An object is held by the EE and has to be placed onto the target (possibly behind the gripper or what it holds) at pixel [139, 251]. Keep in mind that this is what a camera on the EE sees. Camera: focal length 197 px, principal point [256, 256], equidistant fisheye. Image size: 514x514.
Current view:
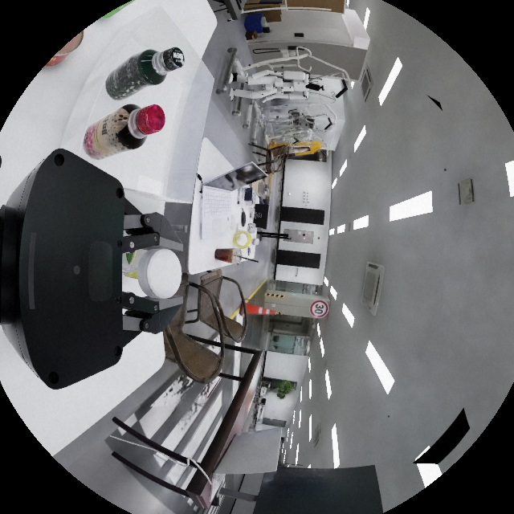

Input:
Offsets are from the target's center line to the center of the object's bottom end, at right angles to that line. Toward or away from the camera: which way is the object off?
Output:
Away from the camera

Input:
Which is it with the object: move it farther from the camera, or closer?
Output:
Move it closer to the camera, 4.5 mm.

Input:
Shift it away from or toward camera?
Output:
Toward

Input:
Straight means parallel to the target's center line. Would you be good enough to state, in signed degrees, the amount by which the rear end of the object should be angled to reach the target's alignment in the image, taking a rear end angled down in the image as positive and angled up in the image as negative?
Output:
+7°

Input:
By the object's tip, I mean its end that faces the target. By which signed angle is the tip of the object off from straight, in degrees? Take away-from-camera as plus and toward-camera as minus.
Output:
+9°

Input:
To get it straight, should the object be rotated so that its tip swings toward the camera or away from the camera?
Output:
Toward the camera

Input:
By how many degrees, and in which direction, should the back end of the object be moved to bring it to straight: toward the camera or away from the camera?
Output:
9°, away from the camera

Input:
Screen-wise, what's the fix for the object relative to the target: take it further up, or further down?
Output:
Take it further up on the screen.
